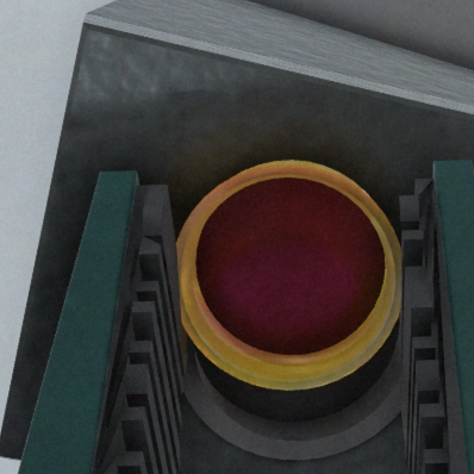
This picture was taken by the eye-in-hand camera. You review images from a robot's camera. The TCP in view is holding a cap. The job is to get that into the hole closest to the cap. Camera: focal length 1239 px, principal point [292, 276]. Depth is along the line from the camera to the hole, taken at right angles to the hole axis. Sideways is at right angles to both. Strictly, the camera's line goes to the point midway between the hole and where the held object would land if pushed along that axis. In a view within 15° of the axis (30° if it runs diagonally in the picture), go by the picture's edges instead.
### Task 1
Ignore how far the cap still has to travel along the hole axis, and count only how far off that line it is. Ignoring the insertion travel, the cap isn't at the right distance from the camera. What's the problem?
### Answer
It's too close to the camera.
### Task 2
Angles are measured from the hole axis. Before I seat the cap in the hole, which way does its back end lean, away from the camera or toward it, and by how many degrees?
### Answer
Toward the camera, by 6 degrees.
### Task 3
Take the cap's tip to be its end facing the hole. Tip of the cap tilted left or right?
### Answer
Right
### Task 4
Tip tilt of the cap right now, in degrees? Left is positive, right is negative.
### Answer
-8°
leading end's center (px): [291, 259]
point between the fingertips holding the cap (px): [290, 251]
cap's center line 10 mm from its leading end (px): [287, 280]
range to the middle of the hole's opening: 16.0 cm
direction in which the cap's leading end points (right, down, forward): [0.04, -0.25, 0.97]
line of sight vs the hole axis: 22°
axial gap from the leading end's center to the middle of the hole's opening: 4.0 mm
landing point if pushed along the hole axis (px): [287, 250]
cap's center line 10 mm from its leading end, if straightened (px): [302, 283]
